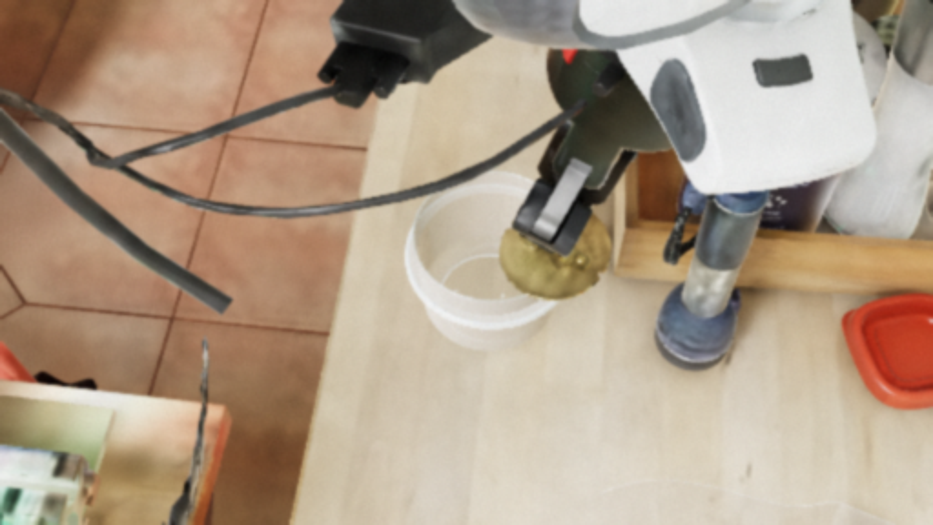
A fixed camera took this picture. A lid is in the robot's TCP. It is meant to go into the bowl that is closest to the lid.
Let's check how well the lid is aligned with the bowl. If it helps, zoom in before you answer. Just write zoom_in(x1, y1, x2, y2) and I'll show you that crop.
zoom_in(230, 5, 750, 525)
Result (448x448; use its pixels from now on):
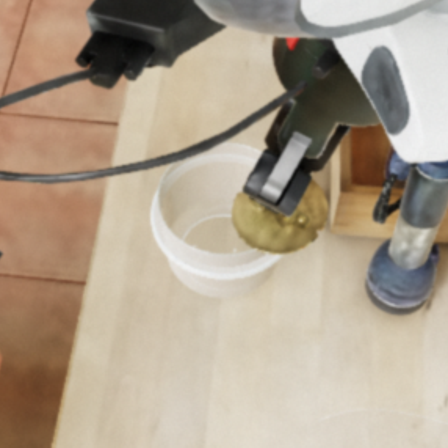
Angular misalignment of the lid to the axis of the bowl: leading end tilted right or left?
Right
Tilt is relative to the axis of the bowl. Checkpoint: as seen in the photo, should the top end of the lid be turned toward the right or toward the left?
right
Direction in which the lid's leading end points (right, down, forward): [0.14, 0.50, 0.86]
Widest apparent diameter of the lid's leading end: 97 px
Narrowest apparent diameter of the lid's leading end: 83 px
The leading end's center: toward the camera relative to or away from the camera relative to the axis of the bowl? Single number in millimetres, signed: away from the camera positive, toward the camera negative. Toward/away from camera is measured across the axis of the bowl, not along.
-12
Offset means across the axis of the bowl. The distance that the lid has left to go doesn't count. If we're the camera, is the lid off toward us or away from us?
toward us
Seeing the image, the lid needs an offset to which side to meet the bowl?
The left
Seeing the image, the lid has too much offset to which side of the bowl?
The right
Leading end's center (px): [279, 211]
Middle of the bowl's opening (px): [224, 196]
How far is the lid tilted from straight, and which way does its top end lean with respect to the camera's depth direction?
3.5 degrees, top end toward the camera
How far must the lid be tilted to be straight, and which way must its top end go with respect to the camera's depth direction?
3.5 degrees, top end away from the camera
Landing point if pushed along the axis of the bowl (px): [279, 217]
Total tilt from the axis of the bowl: 8.3°
